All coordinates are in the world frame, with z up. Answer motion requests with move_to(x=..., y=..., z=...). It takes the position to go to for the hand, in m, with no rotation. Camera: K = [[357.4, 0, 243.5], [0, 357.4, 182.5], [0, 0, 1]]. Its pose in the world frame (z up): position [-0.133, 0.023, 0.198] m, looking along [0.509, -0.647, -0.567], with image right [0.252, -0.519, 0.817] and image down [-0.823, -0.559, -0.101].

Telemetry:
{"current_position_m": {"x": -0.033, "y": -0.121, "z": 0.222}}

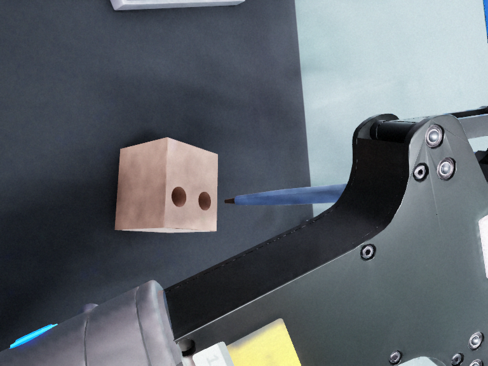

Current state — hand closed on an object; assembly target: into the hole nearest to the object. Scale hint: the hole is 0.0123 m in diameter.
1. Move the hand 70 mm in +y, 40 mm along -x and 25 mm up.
move_to(x=-0.073, y=-0.051, z=0.247)
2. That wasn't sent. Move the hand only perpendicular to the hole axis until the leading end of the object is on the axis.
move_to(x=-0.030, y=-0.122, z=0.222)
